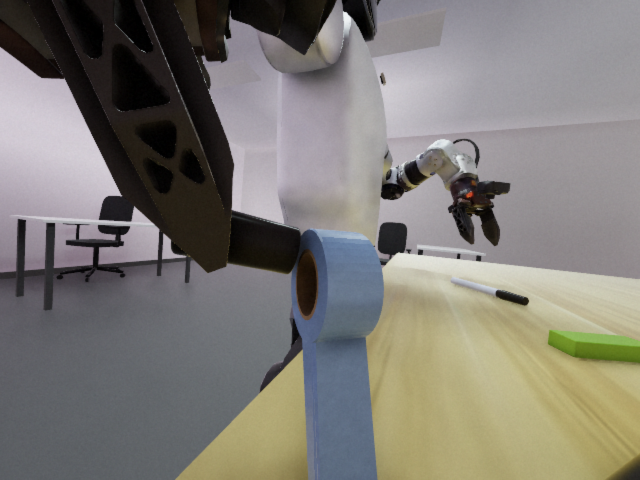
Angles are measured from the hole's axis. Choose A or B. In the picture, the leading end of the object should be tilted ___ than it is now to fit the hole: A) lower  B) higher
B

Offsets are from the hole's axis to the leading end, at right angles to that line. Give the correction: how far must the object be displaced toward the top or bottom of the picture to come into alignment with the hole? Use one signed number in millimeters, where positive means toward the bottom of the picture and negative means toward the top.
+12 mm

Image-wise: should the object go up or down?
Down

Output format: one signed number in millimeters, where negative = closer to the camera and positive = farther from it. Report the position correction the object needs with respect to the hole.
-8
